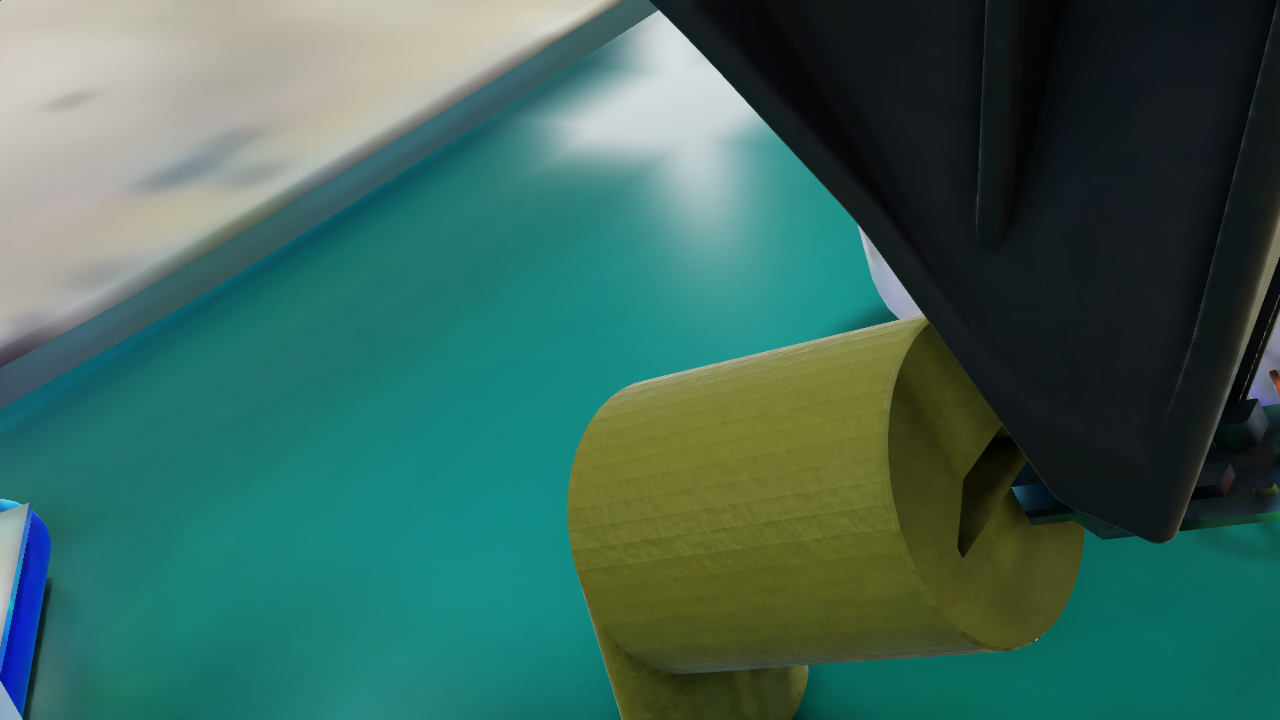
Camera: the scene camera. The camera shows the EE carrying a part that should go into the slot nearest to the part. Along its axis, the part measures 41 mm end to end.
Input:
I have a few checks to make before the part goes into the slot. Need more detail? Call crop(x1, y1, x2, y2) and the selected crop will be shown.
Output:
crop(860, 270, 1280, 690)
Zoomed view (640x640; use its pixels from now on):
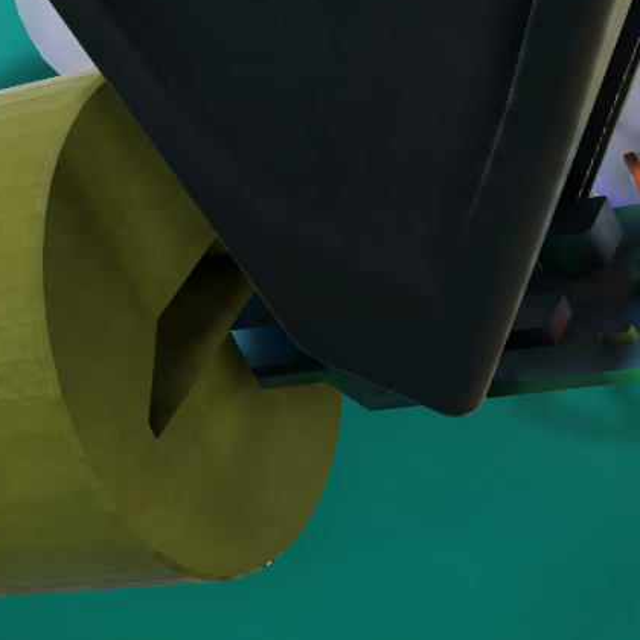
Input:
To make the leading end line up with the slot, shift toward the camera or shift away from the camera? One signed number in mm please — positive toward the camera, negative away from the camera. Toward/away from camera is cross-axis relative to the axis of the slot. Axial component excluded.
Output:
6.6
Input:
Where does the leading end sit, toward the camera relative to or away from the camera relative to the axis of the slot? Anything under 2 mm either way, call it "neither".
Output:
Away
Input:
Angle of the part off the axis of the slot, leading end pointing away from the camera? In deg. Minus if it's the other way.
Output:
-0.8
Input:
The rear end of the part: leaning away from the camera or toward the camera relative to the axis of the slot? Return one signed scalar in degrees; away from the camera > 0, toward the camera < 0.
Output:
0.8
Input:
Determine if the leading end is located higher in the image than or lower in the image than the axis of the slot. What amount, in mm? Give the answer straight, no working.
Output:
Lower, 1.1 mm
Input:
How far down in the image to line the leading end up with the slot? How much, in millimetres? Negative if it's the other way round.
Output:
-1.1
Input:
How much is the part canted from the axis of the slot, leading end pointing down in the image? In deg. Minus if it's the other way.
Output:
-0.4
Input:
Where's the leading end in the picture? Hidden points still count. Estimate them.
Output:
[263, 319]
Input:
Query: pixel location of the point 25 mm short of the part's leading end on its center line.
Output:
[591, 273]
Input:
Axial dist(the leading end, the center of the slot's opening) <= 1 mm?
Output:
Yes
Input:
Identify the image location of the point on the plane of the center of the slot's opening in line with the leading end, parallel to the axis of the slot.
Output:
[255, 321]
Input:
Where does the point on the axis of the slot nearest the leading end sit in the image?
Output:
[210, 312]
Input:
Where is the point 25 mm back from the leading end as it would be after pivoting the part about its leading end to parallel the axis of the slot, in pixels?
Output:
[589, 271]
